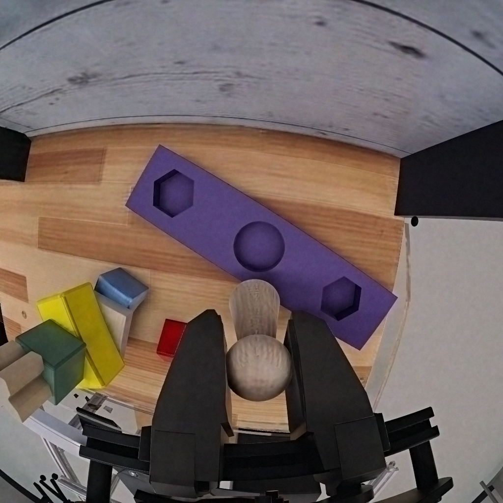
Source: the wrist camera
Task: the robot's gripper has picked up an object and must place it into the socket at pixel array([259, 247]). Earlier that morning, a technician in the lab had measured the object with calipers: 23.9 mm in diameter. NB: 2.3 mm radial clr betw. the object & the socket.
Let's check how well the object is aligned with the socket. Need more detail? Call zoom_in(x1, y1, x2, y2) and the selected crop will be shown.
zoom_in(160, 190, 470, 500)
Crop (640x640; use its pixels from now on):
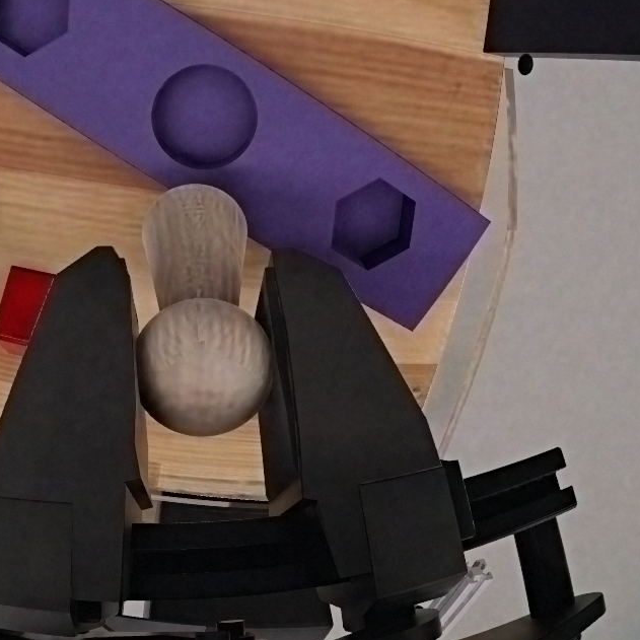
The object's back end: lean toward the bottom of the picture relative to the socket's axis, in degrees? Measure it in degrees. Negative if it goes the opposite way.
4
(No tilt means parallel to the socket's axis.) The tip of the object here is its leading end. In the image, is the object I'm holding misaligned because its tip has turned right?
No
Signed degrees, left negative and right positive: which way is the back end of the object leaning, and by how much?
+2°
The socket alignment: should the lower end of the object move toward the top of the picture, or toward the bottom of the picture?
Up
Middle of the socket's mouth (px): (204, 117)
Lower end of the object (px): (194, 232)
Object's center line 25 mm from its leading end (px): (197, 284)
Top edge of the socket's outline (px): (204, 64)
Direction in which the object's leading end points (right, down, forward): [-0.01, -0.19, 0.98]
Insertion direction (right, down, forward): [0.03, -0.13, 0.99]
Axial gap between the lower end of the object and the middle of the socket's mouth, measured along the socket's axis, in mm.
Can't tell exactly from nearly end-on: probably 21 to 36 mm. A side view would help.
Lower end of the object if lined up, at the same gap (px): (204, 130)
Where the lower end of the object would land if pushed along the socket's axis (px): (196, 202)
